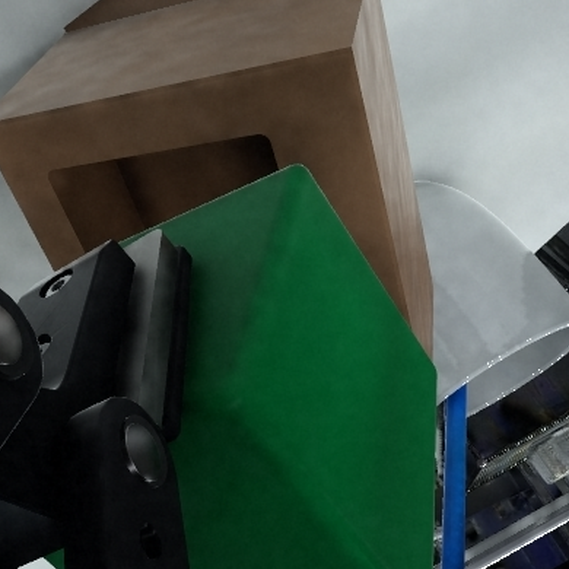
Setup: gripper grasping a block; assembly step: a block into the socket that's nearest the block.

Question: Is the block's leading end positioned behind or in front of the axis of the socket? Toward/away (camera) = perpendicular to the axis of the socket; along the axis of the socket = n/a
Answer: in front

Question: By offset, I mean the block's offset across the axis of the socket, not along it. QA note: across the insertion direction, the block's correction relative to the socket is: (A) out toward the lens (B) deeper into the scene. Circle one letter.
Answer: B

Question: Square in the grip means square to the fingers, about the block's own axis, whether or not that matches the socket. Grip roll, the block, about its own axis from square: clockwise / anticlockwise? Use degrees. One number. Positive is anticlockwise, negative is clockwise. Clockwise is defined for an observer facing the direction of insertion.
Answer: 1

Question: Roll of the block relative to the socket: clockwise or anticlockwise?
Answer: anticlockwise

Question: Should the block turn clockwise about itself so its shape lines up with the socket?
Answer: yes

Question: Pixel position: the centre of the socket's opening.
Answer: [188, 251]

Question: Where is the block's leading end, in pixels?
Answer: [254, 312]

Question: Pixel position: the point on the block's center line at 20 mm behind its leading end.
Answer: [231, 393]

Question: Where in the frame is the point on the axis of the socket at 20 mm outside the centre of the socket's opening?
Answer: [163, 311]

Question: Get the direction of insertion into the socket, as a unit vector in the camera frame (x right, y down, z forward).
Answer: [0.23, -0.62, 0.75]

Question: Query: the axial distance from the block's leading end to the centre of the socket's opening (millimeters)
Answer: 25.7

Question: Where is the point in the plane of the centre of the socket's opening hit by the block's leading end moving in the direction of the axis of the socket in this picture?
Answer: [277, 231]
